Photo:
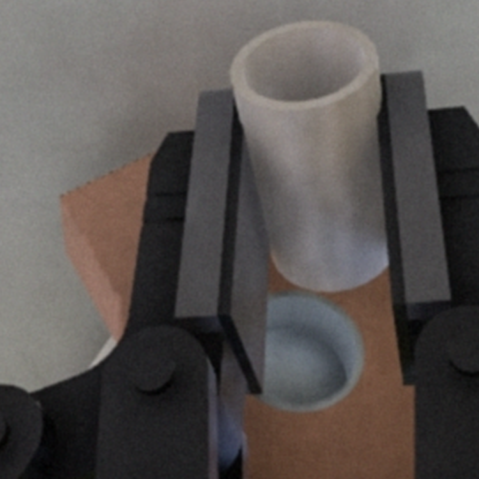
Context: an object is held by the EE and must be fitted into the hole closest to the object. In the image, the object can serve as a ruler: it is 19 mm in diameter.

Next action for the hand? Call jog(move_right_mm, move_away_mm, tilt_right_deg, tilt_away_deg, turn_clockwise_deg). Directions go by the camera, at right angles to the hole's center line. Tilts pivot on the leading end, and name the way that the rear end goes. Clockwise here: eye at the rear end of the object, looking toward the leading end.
jog(-2.0, -4.0, 16, -4, 0)
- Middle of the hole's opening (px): (296, 348)
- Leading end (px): (333, 243)
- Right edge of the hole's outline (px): (356, 362)
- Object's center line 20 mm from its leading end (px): (316, 144)
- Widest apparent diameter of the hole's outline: 122 px
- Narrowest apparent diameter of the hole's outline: 107 px
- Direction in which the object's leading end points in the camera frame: [0.14, 0.75, 0.64]
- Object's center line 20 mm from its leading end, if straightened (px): (354, 157)
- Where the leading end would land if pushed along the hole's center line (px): (312, 331)
